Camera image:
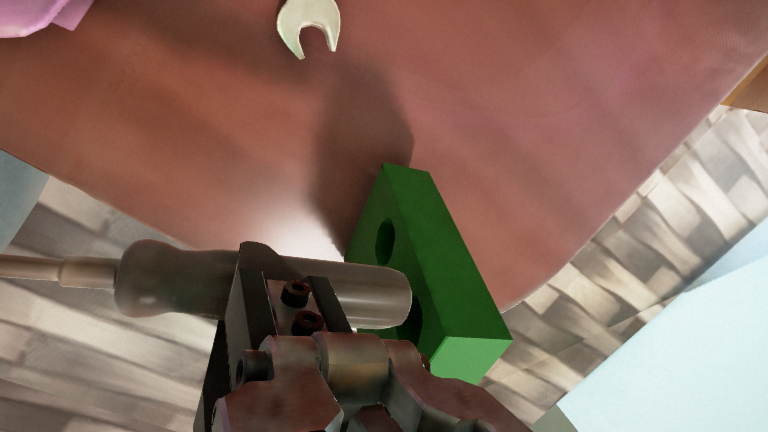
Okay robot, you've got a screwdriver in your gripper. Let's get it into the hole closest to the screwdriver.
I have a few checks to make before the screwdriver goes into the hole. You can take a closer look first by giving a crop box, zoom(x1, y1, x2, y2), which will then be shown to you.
zoom(120, 12, 540, 432)
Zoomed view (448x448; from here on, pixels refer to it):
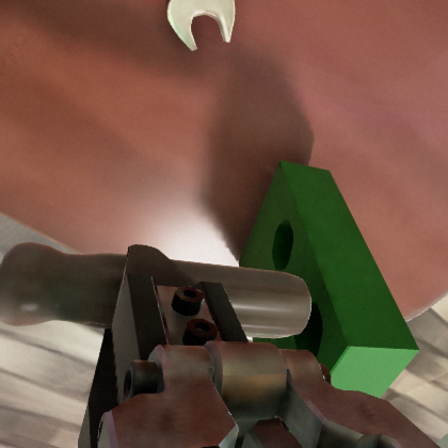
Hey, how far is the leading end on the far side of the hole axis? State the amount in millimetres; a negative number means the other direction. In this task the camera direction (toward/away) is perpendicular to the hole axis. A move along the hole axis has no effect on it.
-11
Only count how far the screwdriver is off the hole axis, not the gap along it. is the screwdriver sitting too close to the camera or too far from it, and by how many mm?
too close to the camera, 11 mm
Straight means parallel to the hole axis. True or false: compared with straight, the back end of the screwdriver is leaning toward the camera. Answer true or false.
true
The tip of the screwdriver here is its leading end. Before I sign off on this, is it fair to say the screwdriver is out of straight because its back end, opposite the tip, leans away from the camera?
No
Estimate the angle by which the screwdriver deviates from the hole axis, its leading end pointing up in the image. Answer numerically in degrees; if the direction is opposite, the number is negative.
+0.2
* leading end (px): (302, 306)
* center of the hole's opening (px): (307, 330)
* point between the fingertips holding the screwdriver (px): (129, 279)
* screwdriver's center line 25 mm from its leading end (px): (229, 300)
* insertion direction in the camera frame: [0.92, 0.15, 0.37]
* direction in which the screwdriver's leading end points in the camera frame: [0.87, 0.16, 0.46]
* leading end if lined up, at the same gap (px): (286, 329)
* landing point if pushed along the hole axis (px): (323, 308)
